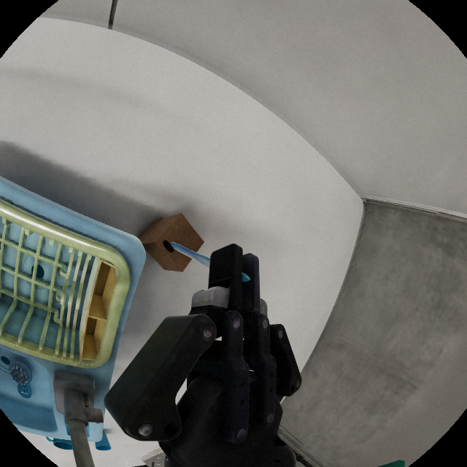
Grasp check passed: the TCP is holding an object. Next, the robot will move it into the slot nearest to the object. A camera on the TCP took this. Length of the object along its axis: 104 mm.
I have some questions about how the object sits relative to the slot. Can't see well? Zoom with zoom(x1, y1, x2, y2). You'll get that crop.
zoom(110, 190, 210, 290)
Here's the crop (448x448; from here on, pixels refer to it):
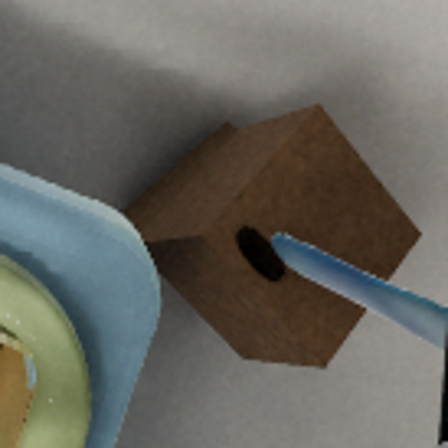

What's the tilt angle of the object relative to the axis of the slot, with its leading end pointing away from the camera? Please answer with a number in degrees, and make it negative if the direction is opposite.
+6.9

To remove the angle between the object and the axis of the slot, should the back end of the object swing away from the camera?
Yes

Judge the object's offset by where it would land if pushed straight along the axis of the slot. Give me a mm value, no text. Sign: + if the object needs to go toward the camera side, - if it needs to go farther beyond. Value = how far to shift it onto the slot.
-7

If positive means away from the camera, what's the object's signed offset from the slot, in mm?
-7 mm

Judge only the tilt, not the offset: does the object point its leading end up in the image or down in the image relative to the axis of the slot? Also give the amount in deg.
13.8° up

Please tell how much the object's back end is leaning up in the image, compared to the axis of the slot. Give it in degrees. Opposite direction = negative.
-13.8

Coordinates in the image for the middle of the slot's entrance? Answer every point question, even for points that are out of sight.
(260, 254)

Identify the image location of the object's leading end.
(278, 247)

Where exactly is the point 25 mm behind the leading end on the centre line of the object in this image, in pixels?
(331, 274)

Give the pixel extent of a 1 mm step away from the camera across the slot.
3.6

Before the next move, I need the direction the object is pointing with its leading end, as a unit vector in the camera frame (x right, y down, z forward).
[-0.66, -0.15, 0.74]

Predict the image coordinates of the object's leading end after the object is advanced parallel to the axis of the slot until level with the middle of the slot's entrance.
(234, 251)

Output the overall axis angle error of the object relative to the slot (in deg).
15.4
